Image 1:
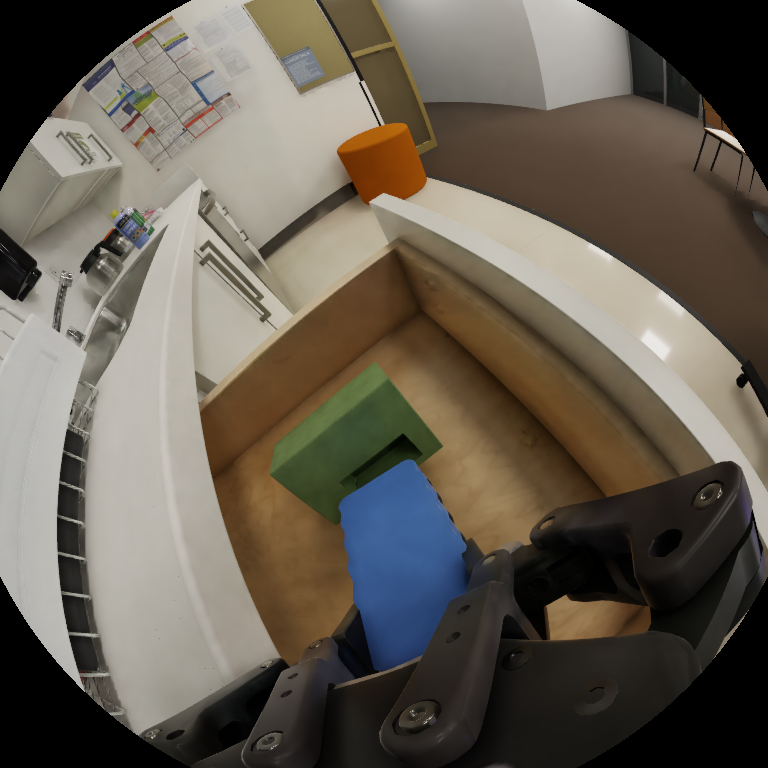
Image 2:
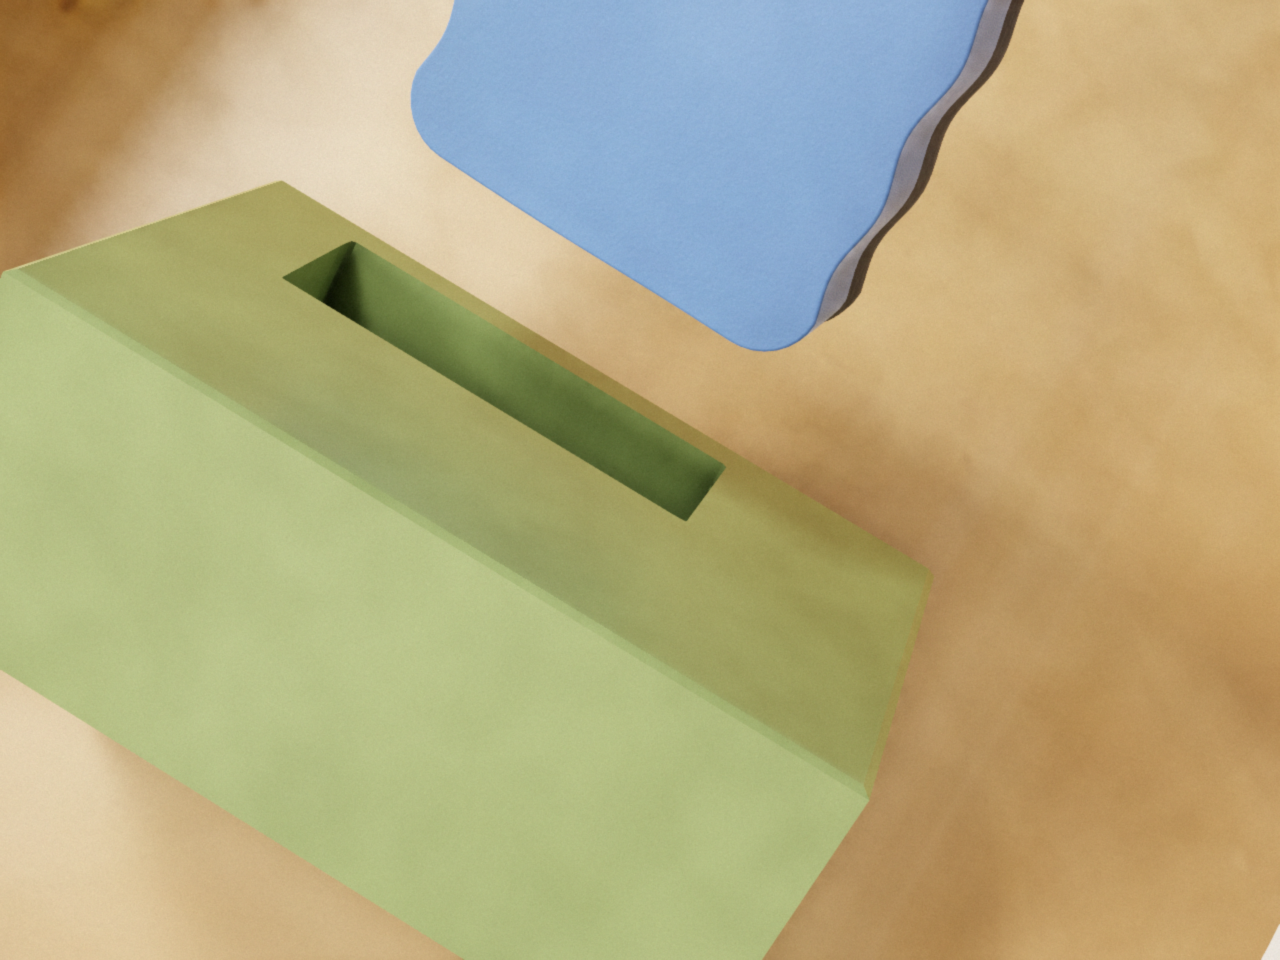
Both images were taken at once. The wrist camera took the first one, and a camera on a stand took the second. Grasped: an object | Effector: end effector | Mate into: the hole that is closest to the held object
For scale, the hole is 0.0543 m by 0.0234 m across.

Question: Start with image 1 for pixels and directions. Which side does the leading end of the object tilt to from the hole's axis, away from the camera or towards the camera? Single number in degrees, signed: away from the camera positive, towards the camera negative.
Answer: 2

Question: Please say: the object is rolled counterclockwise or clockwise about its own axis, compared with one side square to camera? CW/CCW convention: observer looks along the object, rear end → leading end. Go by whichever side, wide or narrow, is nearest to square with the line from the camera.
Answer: counterclockwise

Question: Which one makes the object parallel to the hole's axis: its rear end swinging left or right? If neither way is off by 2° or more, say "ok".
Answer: ok

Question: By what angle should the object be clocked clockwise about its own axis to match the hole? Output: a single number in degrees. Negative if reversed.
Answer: -6

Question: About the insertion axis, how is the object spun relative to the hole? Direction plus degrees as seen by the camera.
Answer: CW 6°
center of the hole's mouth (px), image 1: [381, 468]
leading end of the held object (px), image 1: [383, 489]
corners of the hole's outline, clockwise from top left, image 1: [338, 482], [403, 432], [423, 454], [361, 500]
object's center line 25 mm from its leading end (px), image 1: [393, 517]
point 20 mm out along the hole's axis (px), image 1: [388, 487]
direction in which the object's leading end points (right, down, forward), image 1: [-0.21, -0.29, 0.93]
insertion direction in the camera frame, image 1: [-0.23, -0.31, 0.92]
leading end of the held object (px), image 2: [612, 236]
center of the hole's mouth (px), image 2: [510, 373]
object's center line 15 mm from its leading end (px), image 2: [674, 121]
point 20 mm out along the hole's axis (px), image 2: [587, 228]
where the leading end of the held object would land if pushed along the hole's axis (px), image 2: [529, 390]
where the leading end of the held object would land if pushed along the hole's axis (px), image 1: [376, 470]
